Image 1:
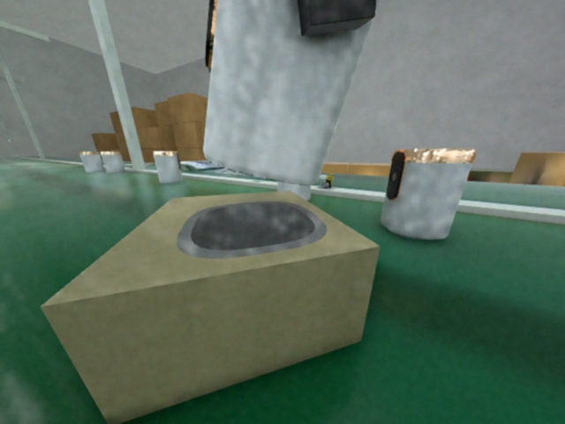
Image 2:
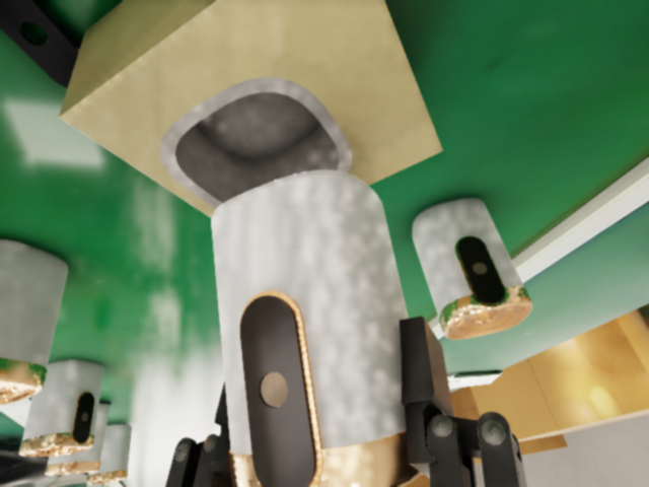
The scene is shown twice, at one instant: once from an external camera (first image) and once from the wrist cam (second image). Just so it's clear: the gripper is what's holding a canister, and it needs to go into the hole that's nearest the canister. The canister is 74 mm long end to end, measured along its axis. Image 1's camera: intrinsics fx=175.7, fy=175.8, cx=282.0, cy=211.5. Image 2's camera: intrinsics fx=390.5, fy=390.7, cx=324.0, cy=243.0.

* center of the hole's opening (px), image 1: [254, 219]
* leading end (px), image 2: [299, 209]
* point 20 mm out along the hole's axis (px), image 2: [266, 207]
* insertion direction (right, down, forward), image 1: [0.00, 0.95, 0.32]

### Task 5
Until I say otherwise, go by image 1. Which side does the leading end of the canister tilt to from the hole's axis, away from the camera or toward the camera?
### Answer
away

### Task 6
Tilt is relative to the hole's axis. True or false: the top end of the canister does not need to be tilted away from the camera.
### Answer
False

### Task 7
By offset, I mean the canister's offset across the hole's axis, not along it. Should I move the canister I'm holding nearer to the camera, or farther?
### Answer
I should move it nearer.
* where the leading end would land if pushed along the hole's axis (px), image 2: [292, 159]
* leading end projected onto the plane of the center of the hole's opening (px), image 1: [262, 212]
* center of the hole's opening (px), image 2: [261, 161]
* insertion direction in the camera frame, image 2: [-0.16, -0.83, 0.53]
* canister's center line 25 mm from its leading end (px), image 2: [312, 286]

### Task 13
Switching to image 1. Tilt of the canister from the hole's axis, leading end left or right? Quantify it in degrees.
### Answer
14.5 degrees left

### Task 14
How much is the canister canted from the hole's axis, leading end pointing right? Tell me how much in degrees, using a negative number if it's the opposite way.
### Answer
-14.5
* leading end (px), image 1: [260, 167]
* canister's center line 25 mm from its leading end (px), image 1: [273, 107]

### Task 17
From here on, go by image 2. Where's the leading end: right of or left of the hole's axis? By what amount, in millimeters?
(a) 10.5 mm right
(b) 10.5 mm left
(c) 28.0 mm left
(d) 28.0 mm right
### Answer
a

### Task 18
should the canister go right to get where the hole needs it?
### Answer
no
